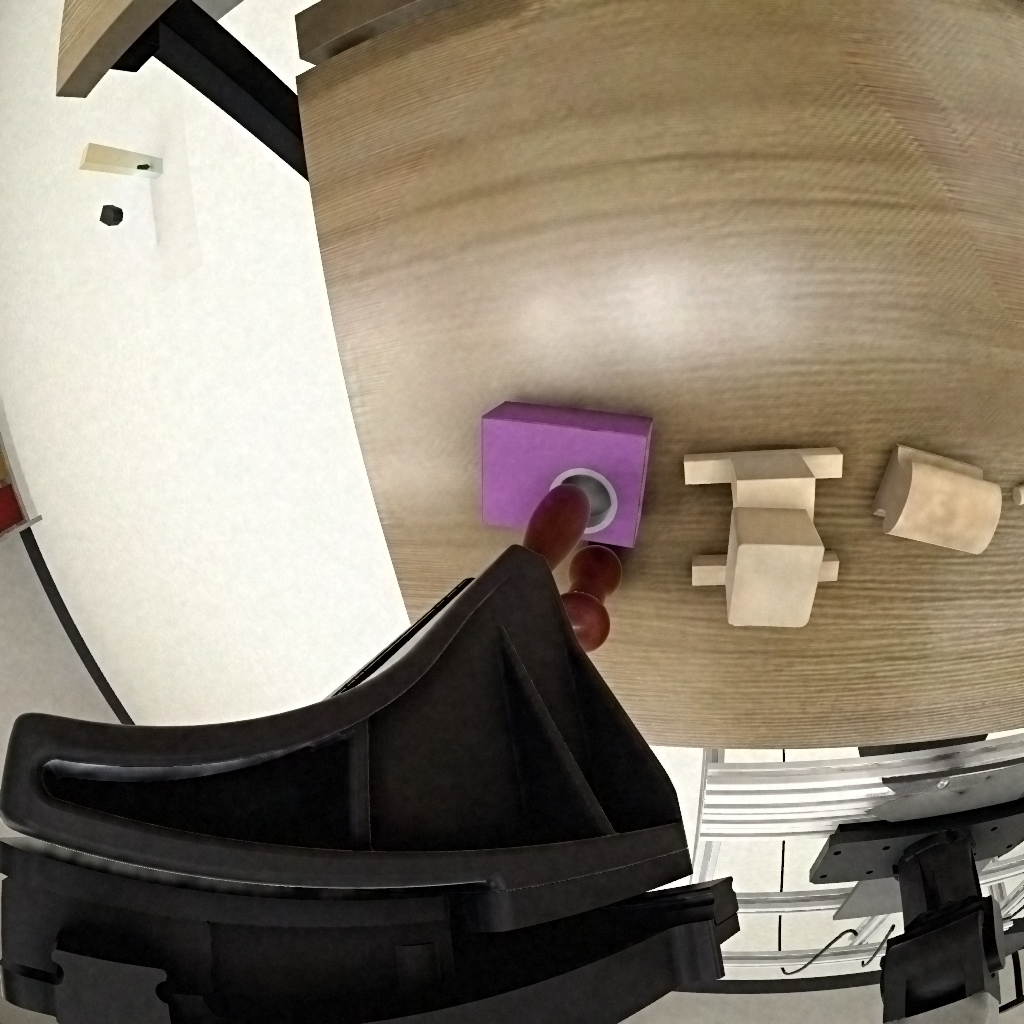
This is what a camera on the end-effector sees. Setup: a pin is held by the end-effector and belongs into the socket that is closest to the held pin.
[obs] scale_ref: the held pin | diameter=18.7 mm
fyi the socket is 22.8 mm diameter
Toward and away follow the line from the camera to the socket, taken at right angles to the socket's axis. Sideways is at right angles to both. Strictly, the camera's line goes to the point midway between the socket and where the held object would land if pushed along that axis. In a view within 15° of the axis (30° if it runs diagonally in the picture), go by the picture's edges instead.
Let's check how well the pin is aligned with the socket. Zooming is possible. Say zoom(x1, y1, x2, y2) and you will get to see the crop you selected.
zoom(480, 410, 640, 570)
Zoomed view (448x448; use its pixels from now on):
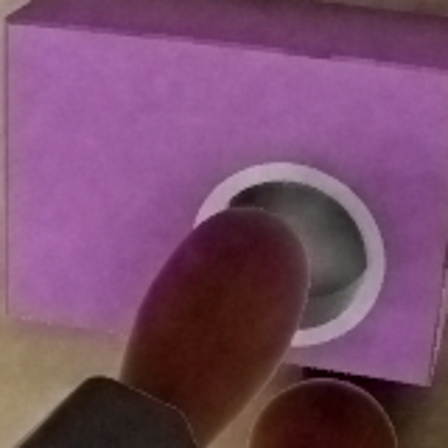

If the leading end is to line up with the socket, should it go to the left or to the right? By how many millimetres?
Right, 4 mm

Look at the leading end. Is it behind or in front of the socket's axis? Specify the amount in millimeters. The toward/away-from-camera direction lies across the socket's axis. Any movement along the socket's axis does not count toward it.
In front, 1 mm

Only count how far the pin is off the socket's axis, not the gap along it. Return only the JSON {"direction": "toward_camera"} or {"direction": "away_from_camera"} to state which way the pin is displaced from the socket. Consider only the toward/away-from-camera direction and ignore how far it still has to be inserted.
{"direction": "toward_camera"}
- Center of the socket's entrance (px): (286,256)
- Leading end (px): (250,261)
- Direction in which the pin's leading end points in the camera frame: [0.32, -0.41, 0.85]
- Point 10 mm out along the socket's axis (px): (272,285)
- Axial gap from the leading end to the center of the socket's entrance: 9 mm
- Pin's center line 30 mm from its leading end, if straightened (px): (193,362)
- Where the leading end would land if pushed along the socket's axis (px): (264,237)
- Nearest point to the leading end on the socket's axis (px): (274,281)
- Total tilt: 0°
